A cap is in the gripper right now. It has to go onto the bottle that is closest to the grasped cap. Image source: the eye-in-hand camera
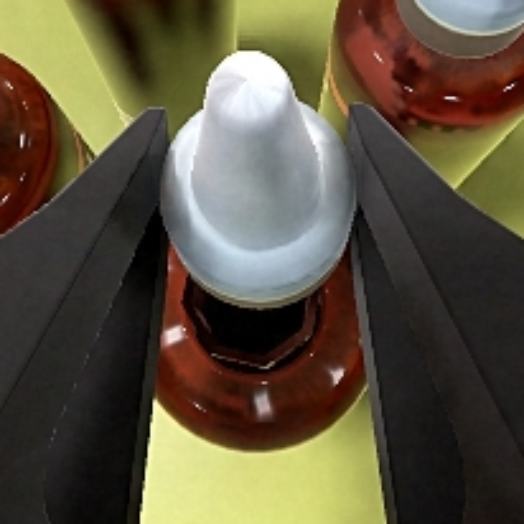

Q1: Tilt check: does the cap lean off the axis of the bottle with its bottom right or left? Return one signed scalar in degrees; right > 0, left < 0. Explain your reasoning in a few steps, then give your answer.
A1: Bottom at [259, 215]
50 mm back along its center line: [253, 113]
If it were straight, that would be at [252, 116]
The difference has a component of 1.2 px right
At about 10.08 px/mm, that's 1.2 / 10.08 = 0.1 mm
Its back end leans asin(0.1 / 50) = 0° that way
Answer: 0
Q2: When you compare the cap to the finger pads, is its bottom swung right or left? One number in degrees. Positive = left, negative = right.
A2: 0
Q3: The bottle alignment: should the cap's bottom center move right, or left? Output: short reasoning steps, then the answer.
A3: Bottom at [259, 215], bottle at [251, 289]
Gap along the axis ≈ 5.2 mm
Pushed straight on, it lands at [260, 222]
Its miss has a component of 8.7 px right
Scale that way ≈ 6.23 px/mm
Offset = 8.7 / 6.23 = 1.4 mm
Answer: Left
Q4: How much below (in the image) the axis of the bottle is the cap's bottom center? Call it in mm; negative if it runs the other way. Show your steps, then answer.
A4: Bottom at [259, 215], bottle at [251, 289]
Gap along the axis ≈ 5.2 mm
Pushed straight on, it lands at [260, 222]
Its miss has a component of 66.8 px toward the top of the picture
Scale that way ≈ 6.42 px/mm
Offset = 66.8 / 6.42 = 10.4 mm
Answer: -10.4
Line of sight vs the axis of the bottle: 6°
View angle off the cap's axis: 11°
